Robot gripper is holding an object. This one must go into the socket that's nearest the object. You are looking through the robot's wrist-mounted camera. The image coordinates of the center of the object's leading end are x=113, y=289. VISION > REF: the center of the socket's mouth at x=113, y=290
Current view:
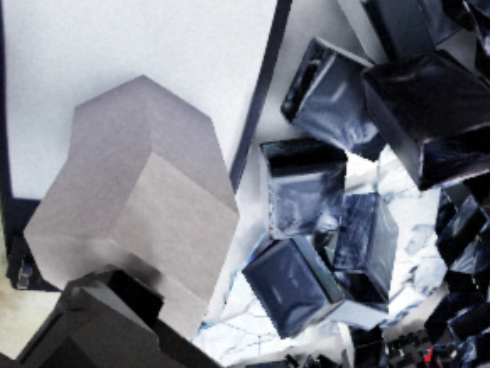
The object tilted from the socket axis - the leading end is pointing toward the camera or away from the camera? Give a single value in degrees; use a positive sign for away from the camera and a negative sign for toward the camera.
1
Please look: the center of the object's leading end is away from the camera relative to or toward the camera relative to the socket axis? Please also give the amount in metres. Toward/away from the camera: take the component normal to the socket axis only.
toward, 0.003 m
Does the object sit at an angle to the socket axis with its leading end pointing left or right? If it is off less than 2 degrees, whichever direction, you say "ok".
ok
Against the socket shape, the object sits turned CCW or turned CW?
CW
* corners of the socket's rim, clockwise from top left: x=68, y=283, x=111, y=262, x=167, y=298, x=115, y=311
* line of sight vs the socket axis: 71 degrees
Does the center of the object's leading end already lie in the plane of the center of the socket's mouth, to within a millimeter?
yes
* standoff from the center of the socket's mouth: 0.001 m
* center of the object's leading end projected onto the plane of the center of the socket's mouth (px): x=114, y=288
